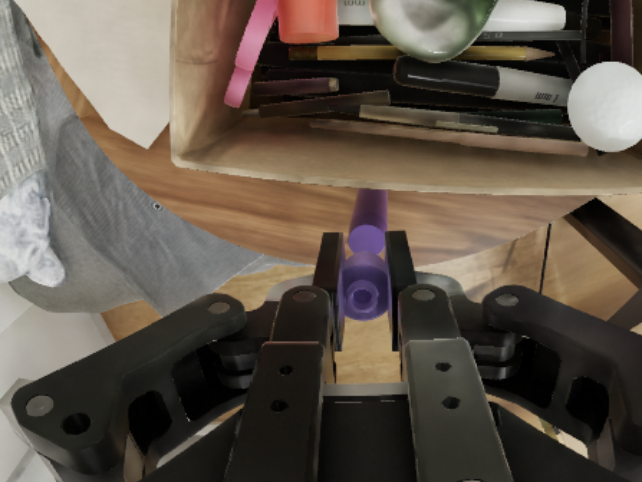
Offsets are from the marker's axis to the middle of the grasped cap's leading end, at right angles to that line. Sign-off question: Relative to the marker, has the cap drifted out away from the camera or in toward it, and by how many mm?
In toward the camera, 2 mm
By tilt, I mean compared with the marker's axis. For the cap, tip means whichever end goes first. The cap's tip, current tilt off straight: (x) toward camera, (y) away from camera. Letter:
y
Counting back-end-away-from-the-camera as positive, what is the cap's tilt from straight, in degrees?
-11.4 degrees
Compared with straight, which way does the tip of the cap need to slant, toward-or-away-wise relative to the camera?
Toward the camera
